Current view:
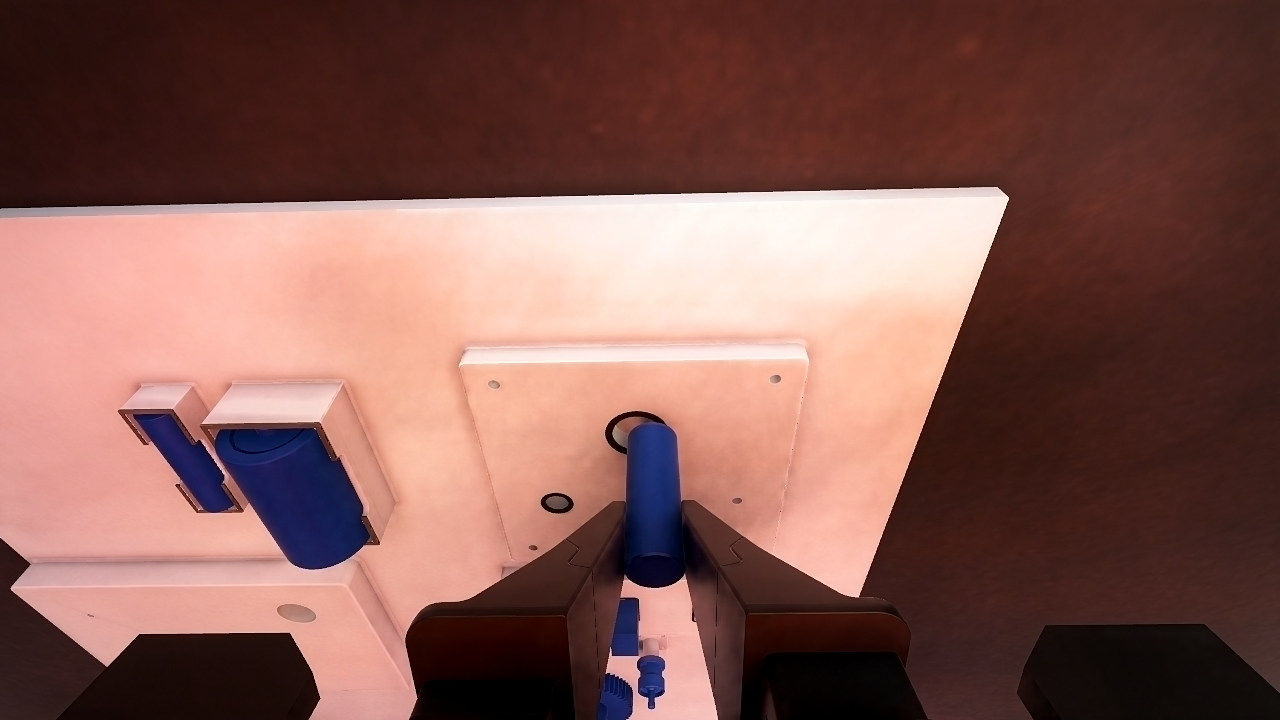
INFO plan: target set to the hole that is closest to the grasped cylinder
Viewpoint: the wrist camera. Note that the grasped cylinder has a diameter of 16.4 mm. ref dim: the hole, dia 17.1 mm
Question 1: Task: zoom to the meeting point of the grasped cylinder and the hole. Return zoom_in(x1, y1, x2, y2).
zoom_in(500, 310, 830, 640)
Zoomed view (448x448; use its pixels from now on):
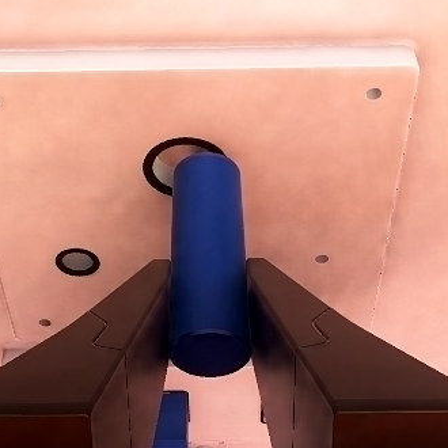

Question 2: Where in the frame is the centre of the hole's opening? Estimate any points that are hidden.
[186, 168]

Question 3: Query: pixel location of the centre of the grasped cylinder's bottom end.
[206, 175]

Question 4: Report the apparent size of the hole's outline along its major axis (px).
67 px

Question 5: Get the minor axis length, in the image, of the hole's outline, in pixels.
47 px

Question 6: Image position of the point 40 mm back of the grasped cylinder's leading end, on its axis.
[209, 316]

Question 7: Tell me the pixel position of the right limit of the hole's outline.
[219, 168]

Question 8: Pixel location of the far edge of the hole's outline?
[186, 192]

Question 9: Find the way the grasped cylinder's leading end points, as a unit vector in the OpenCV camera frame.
[0.00, -0.62, 0.78]

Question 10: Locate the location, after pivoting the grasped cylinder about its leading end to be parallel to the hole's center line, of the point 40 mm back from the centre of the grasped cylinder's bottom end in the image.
[208, 318]

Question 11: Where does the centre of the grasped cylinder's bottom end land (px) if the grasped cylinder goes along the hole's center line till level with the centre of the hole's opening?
[206, 150]

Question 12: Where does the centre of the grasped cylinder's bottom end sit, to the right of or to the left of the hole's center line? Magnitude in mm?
right, 5.1 mm

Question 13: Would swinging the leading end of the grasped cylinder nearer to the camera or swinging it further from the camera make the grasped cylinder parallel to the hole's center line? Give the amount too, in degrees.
nearer, 0.7 degrees

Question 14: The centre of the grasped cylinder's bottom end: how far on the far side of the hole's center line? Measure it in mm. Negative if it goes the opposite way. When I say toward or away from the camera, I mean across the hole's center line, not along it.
-6.5

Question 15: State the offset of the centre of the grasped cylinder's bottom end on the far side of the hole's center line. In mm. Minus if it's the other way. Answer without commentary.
-6.5
